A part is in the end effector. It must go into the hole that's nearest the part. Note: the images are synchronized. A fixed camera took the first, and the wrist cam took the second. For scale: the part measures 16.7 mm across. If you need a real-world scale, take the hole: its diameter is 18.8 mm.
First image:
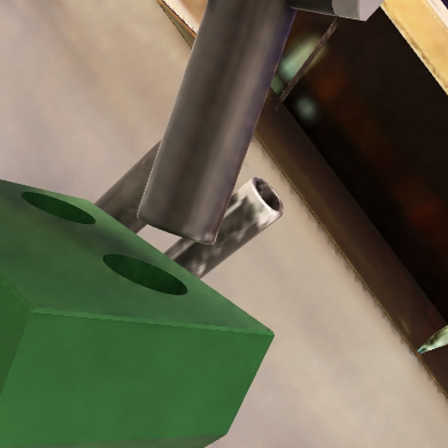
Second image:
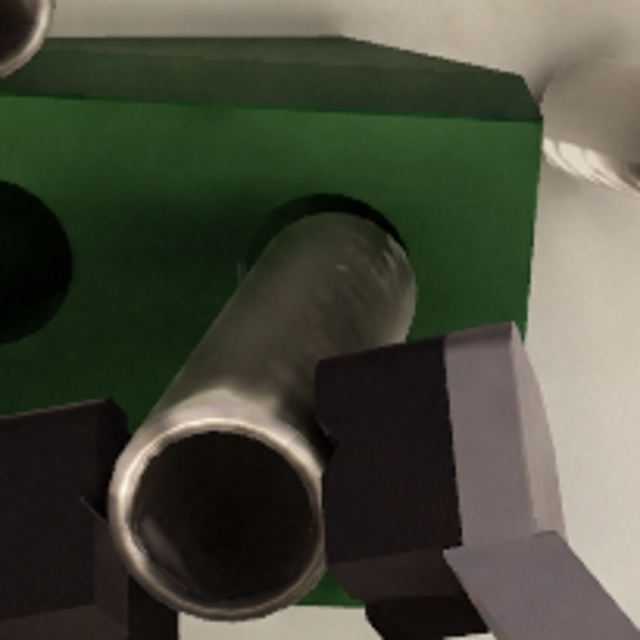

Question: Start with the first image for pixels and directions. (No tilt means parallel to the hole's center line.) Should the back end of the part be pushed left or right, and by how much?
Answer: Right, 4°

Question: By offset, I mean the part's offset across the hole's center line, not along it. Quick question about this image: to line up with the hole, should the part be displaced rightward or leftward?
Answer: It should be displaced leftward.

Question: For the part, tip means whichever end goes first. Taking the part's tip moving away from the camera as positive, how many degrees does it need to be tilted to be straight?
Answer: 7°
